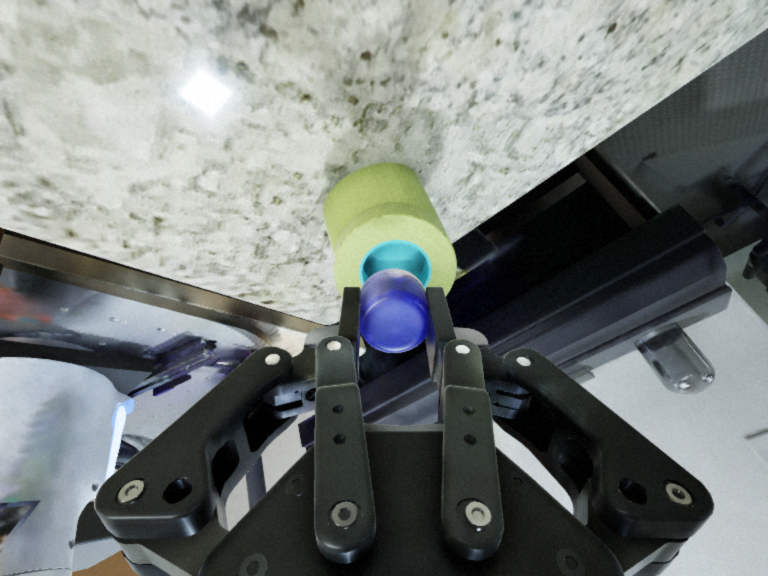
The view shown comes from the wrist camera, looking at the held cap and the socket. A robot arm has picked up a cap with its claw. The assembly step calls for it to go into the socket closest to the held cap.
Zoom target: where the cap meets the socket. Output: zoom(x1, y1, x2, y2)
zoom(290, 190, 450, 350)
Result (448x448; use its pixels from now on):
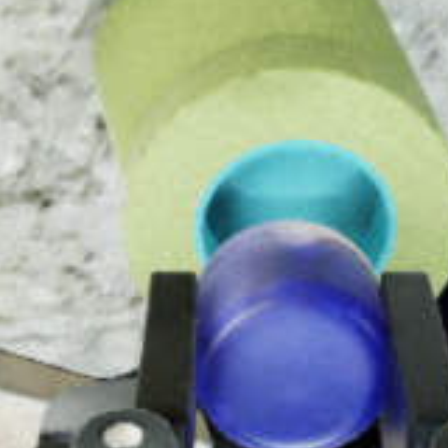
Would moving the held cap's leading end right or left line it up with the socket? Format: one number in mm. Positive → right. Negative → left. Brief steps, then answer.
Leading end at (287, 305), socket at (295, 232)
Gap along the axis ≈ 29.0 mm
Pushed straight in, it lands at (277, 218)
Its miss has a component of 16.7 px left
Scale that way ≈ 5.34 px/mm
Offset = 16.7 / 5.34 = 3.1 mm
Answer: +3.1
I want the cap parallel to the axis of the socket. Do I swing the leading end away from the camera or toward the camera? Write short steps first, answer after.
If it were straight, the cap would be seen about 34° from end-on
It's seen about 28° from end-on
Its back end leans 34 - 28 = 6° toward the camera, so its leading end points away from the camera
Answer: toward
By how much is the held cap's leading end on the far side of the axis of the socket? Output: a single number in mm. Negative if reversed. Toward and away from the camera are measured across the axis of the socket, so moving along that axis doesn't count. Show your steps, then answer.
Leading end at (287, 305), socket at (295, 232)
Gap along the axis ≈ 29.0 mm
Pushed straight in, it lands at (277, 218)
Its miss has a component of 15.9 px toward the camera
Scale that way ≈ 4.62 px/mm
Offset = 15.9 / 4.62 = 3.4 mm
Answer: -3.4
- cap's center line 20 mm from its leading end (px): (293, 368)
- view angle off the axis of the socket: 30°
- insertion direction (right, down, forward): [-0.05, -0.53, 0.84]
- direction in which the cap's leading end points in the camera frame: [-0.03, -0.44, 0.90]
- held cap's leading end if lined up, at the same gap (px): (307, 319)
